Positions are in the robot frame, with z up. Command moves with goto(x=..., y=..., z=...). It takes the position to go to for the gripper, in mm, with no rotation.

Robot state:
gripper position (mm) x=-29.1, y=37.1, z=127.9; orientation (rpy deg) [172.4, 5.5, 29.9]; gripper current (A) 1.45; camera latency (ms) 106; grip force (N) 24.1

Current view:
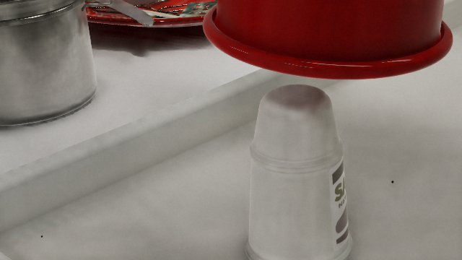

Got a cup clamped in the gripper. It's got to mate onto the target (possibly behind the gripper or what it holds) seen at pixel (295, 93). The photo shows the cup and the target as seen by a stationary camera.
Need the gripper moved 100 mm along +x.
goto(x=70.9, y=37.1, z=127.9)
